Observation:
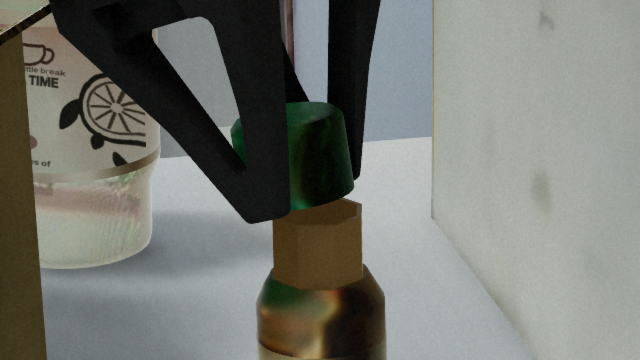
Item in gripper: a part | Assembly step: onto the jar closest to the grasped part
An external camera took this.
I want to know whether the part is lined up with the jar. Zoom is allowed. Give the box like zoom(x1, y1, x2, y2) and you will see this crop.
zoom(210, 40, 440, 270)
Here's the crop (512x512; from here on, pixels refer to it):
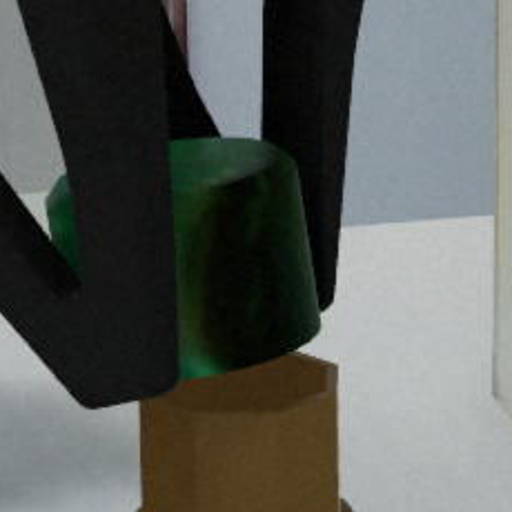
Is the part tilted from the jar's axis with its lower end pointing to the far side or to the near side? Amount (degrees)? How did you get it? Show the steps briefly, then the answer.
Lower end at (196, 342)
20 mm back along its center line: (174, 189)
If it were straight, that would be at (191, 189)
The difference has a component of 2.3 px to the far side
At about 2.37 px/mm, that's 2.3 / 2.37 = 1.0 mm
Its top leans asin(1.0 / 20) = 3° that way, so its lower end points to the near side
So: 3 degrees to the near side
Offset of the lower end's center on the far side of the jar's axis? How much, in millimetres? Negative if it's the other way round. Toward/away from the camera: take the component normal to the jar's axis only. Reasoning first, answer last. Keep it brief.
Lower end at (196, 342), jar at (238, 377)
Gap along the axis ≈ 6.1 mm
Pushed straight on, it lands at (198, 387)
Its miss has a component of 8.4 px to the near side
Scale that way ≈ 2.66 px/mm
Offset = 8.4 / 2.66 = 3.2 mm
So: -3.2
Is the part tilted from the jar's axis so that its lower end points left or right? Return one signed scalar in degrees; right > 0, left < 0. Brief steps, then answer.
Lower end at (196, 342)
20 mm back along its center line: (174, 189)
If it were straight, that would be at (191, 189)
The difference has a component of 17.7 px left
At about 8.05 px/mm, that's 17.7 / 8.05 = 2.2 mm
Its top leans asin(2.2 / 20) = 6° that way, so its lower end points right
So: 6
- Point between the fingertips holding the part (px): (212, 359)
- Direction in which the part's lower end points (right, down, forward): [0.14, 0.95, 0.27]
